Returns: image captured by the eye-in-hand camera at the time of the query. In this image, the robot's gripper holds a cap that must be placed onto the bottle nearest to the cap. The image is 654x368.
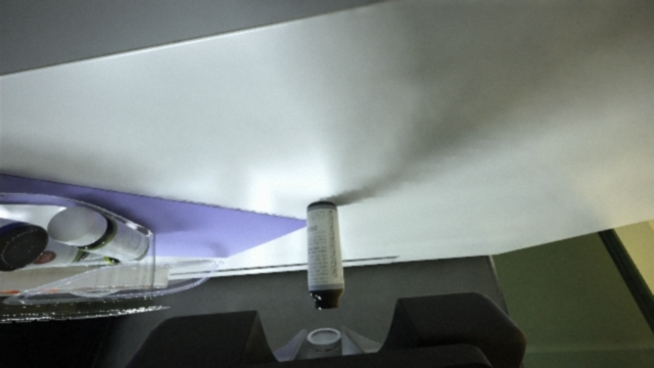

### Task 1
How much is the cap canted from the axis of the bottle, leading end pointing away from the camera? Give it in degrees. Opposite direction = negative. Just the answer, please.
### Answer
-13
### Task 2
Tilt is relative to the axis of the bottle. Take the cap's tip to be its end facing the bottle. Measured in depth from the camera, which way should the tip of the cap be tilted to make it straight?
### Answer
Away from the camera
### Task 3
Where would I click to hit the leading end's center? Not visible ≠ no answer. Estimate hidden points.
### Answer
(324, 335)
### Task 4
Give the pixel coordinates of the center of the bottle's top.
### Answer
(327, 307)
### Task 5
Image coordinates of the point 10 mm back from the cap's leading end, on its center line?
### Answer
(325, 354)
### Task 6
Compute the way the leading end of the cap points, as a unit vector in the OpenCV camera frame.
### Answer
[-0.06, -0.98, 0.19]
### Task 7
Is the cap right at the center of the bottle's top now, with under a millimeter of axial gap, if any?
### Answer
no
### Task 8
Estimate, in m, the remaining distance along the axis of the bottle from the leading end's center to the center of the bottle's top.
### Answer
0.0146 m
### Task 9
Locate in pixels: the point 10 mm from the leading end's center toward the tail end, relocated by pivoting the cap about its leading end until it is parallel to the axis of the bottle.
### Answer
(325, 355)
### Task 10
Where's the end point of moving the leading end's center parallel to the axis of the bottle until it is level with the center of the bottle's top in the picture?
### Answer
(322, 308)
